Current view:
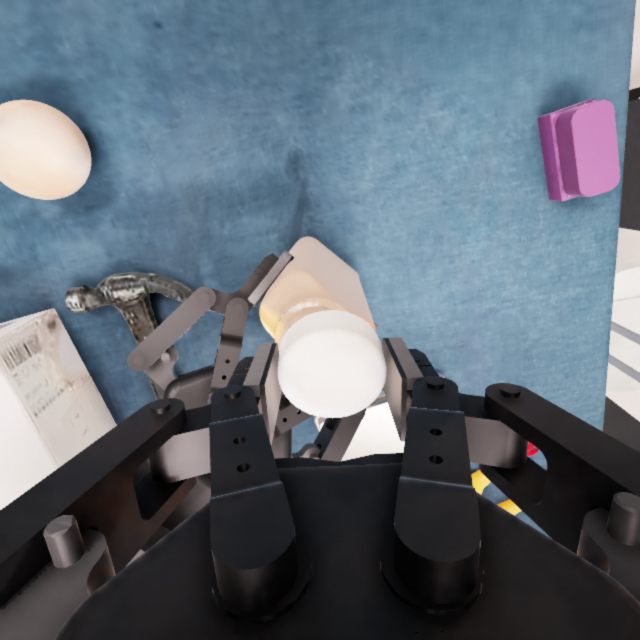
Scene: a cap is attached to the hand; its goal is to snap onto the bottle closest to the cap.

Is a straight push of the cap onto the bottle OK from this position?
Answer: No. Swing the cap's tail end 10 deg toward the viewer, pivoting on its leading end. Move the cap 6 mm to the left and 8 mm away from the viewer. Then slide it straight on.
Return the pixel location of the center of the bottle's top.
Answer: (316, 348)
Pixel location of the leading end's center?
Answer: (331, 354)
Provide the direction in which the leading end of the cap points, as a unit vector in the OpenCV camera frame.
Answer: [-0.01, -0.50, 0.87]
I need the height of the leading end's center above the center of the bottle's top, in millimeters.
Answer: 24 mm
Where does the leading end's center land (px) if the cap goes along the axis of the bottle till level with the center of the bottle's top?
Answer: (330, 332)
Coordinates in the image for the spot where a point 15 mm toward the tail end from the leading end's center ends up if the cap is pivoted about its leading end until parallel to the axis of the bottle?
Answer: (331, 371)
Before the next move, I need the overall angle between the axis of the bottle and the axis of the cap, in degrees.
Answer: 10 deg
